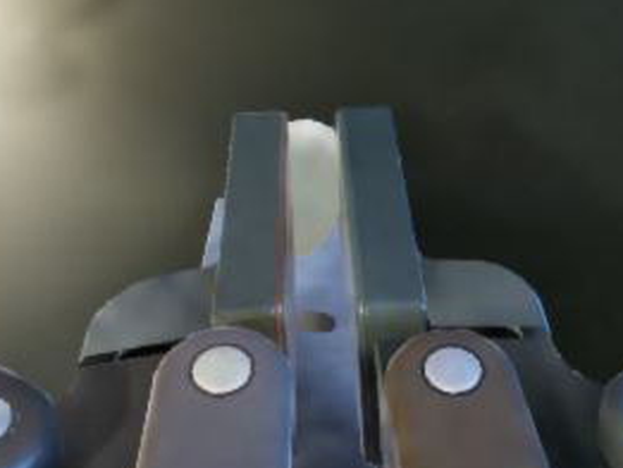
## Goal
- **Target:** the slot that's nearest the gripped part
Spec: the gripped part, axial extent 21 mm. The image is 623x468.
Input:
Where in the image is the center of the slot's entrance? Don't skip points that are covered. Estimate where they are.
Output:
(284,318)
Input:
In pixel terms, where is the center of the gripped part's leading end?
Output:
(292,256)
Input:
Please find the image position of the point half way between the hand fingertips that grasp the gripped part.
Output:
(301,181)
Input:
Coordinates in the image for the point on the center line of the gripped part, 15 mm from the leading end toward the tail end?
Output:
(303,159)
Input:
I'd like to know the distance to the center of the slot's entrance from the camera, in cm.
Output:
14.6 cm
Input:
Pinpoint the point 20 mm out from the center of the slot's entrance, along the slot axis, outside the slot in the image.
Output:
(299,184)
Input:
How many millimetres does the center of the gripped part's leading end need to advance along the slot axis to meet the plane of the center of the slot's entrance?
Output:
8.9 mm
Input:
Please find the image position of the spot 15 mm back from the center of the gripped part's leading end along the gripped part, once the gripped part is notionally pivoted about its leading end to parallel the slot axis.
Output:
(303,154)
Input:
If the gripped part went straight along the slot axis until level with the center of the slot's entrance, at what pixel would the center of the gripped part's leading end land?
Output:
(285,315)
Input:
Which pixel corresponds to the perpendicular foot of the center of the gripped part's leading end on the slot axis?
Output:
(291,260)
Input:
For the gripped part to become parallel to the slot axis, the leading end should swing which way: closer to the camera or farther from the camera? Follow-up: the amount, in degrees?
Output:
5.4° closer
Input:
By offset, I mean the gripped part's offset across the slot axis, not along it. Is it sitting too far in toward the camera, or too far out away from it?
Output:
Too far out away from it
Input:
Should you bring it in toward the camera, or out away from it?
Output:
In toward the camera
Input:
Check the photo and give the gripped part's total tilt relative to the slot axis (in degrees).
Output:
5.4
